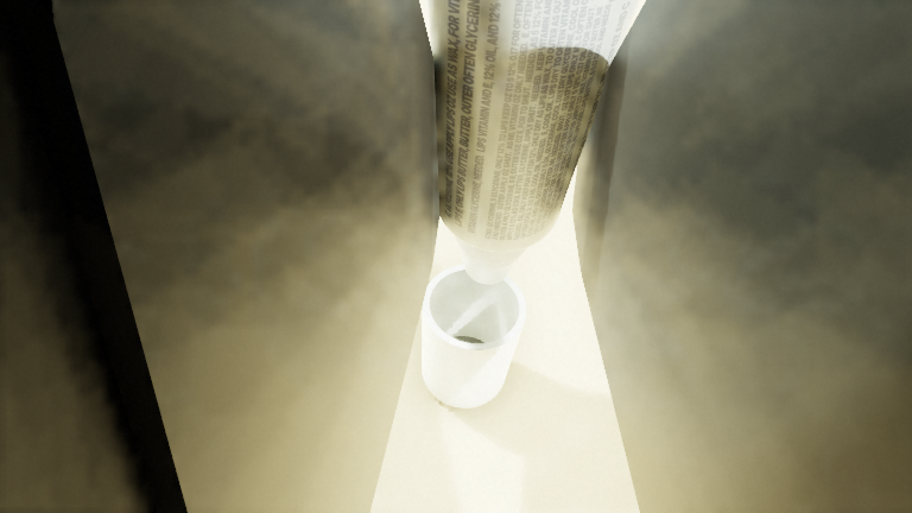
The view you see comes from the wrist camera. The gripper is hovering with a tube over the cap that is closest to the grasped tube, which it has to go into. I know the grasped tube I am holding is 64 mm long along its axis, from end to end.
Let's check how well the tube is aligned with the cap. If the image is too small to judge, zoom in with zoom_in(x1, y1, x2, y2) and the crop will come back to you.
zoom_in(310, 40, 670, 400)
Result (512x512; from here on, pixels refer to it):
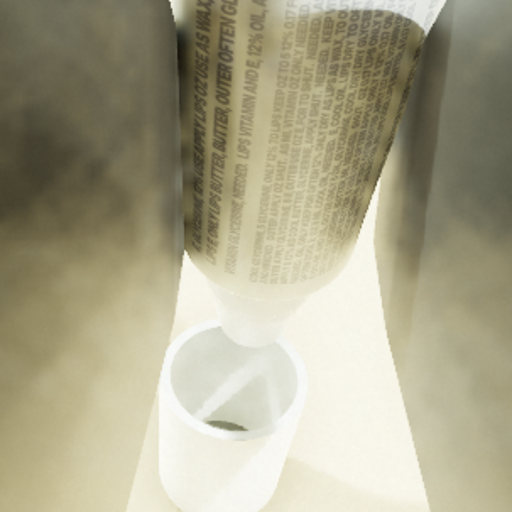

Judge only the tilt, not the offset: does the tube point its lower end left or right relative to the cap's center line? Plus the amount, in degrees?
Right, 1°

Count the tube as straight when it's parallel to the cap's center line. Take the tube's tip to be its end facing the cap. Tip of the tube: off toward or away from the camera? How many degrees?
Away, 7°

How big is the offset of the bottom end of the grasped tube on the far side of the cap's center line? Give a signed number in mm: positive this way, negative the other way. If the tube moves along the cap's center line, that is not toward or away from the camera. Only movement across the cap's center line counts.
5

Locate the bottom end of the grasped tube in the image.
(252,320)

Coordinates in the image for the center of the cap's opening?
(234,376)

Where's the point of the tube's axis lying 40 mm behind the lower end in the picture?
(305,20)

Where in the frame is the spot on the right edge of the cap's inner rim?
(297,388)

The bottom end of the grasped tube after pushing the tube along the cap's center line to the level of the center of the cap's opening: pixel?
(248,343)
